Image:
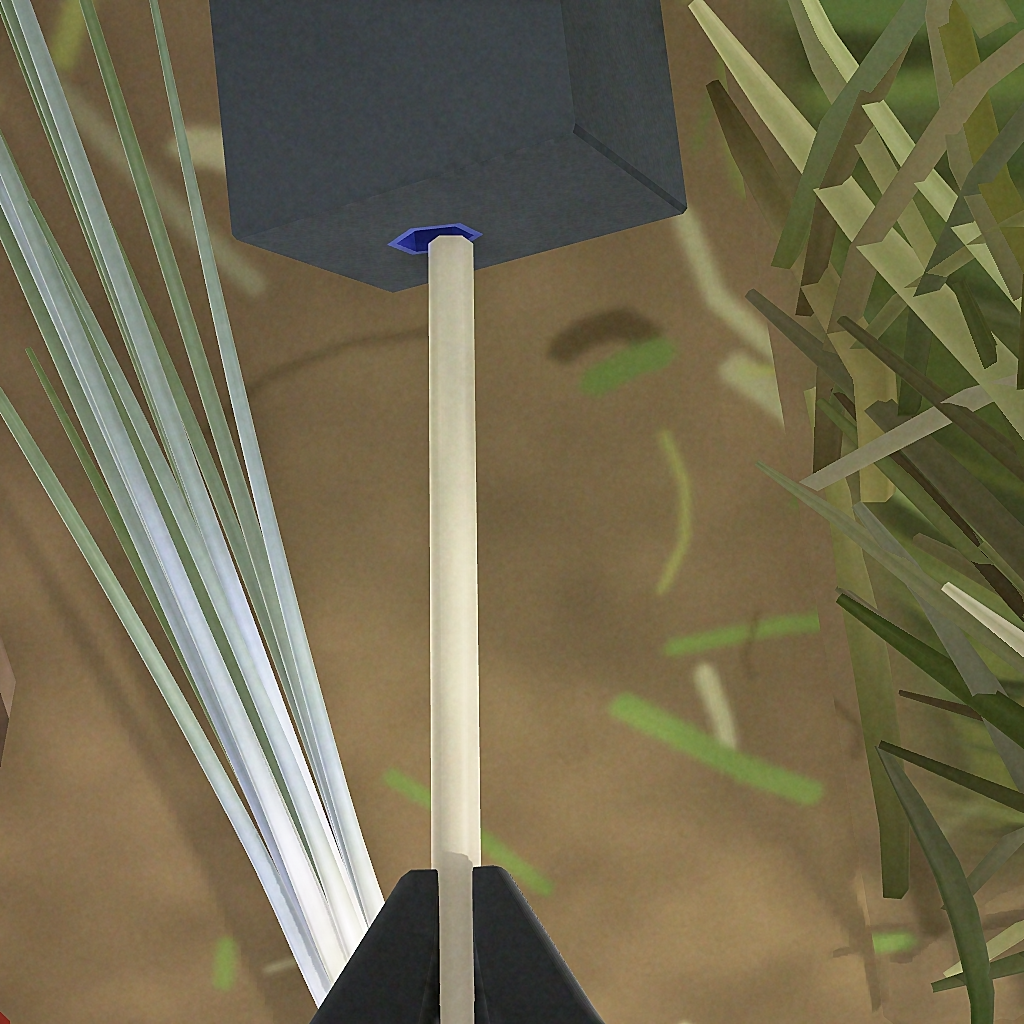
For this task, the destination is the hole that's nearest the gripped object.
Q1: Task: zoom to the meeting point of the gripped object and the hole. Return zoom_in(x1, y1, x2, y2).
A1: zoom_in(250, 170, 590, 510)
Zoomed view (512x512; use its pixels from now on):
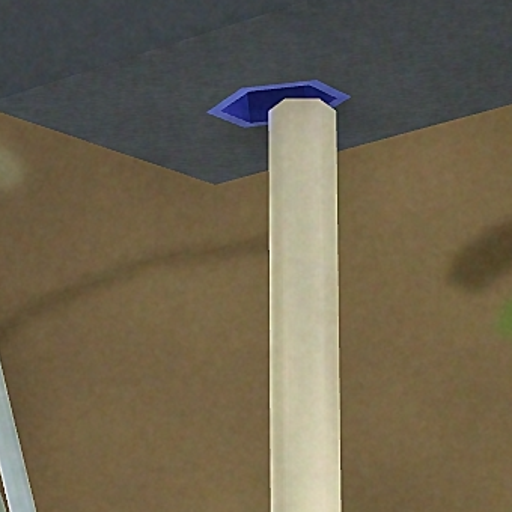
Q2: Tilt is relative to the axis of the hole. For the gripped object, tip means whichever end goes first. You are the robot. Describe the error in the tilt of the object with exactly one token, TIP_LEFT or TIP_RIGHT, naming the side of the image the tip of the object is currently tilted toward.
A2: TIP_RIGHT
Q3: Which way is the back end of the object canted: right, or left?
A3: It's canted left.
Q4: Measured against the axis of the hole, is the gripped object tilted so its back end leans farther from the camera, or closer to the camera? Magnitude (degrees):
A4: closer, 6°
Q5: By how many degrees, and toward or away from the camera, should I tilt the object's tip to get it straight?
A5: 6 degrees, toward the camera.
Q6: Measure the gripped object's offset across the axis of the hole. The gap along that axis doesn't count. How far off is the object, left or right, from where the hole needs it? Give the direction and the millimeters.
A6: 1.6 mm right
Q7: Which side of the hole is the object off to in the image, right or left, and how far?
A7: Right, 1.6 mm
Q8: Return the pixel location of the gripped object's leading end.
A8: (302, 110)
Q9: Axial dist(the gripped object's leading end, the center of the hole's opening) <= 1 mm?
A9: yes
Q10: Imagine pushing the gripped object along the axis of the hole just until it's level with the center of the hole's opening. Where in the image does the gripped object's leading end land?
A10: (301, 102)
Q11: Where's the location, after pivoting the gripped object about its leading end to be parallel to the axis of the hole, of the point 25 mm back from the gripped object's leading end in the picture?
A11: (341, 456)
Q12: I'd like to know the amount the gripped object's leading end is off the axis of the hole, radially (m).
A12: 0.0016 m
